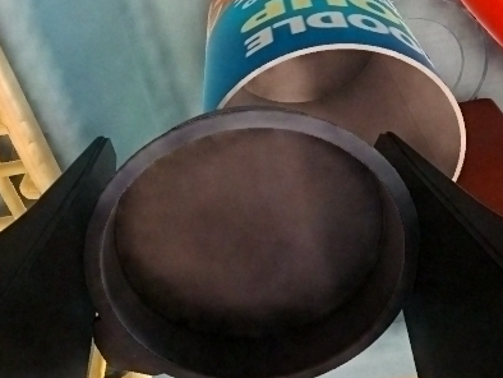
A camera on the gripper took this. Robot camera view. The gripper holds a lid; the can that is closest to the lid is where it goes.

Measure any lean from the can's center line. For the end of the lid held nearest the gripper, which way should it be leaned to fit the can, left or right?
left

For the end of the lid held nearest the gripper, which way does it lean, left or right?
right

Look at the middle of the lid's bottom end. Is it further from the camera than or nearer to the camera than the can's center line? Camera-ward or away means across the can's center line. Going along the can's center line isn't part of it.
Further

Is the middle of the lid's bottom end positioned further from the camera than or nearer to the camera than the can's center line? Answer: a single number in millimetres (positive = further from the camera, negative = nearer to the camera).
3.1

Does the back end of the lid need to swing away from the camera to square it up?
Yes

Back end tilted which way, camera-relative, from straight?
Toward the camera.
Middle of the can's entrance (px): [332, 163]
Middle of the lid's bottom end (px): [251, 231]
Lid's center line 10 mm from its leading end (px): [254, 261]
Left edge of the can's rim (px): [205, 182]
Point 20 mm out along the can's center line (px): [348, 224]
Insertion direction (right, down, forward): [-0.03, -0.52, 0.86]
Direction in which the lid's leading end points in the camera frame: [-0.05, -0.38, 0.92]

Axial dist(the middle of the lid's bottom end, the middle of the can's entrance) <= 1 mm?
No
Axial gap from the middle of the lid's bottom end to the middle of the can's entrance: 15.0 mm
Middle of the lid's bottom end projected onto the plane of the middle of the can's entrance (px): [248, 186]
